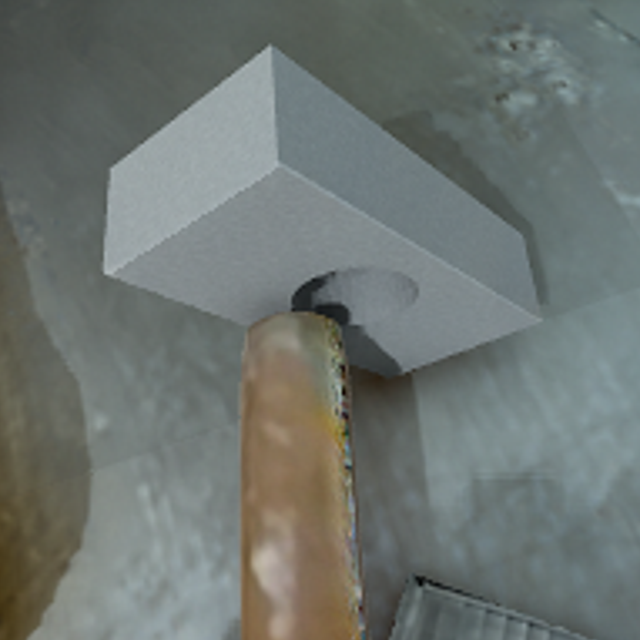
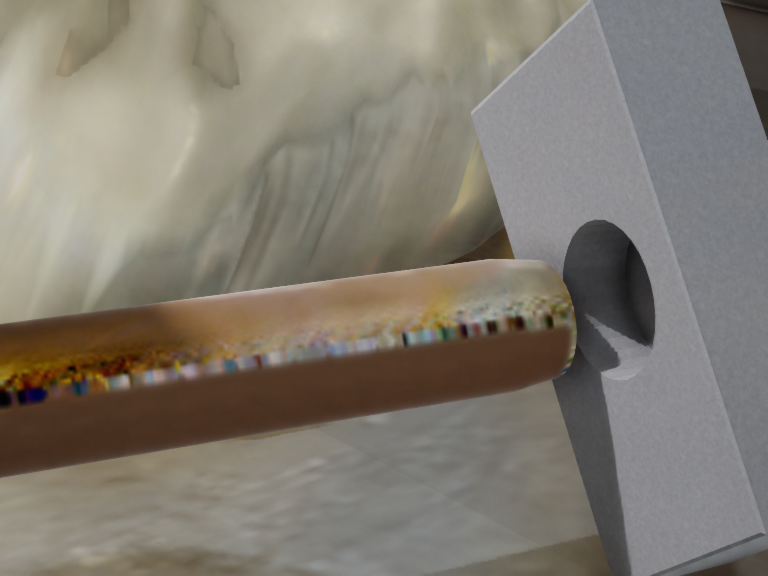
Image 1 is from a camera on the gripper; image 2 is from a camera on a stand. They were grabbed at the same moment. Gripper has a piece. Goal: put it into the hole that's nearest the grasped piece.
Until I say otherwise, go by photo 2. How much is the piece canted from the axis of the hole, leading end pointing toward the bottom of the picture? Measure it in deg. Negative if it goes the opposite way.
1
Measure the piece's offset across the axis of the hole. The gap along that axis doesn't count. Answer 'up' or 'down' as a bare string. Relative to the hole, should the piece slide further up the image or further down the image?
up
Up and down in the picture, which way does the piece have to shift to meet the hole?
Up
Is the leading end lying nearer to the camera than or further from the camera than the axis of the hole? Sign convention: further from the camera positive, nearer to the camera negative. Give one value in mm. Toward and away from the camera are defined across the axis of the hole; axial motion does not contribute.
19.5
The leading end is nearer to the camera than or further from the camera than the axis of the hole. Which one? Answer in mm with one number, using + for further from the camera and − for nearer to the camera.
19.5
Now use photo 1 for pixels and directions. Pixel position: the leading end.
(292, 327)
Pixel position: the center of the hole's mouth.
(355, 299)
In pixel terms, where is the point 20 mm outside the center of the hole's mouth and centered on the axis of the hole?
(363, 373)
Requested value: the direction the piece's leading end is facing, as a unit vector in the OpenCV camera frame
[-0.08, -0.88, 0.46]
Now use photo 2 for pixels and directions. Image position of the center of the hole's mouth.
(607, 301)
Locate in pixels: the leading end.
(551, 319)
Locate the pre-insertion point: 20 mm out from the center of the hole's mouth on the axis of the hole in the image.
(519, 317)
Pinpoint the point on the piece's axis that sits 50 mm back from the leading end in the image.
(331, 354)
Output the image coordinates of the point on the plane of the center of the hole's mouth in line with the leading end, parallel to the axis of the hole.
(558, 318)
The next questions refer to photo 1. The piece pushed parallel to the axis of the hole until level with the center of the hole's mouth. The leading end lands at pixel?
(292, 321)
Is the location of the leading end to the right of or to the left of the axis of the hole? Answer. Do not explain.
left
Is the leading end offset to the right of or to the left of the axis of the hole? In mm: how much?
left, 16.7 mm
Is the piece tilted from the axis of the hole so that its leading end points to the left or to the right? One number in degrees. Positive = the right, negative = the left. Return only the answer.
0
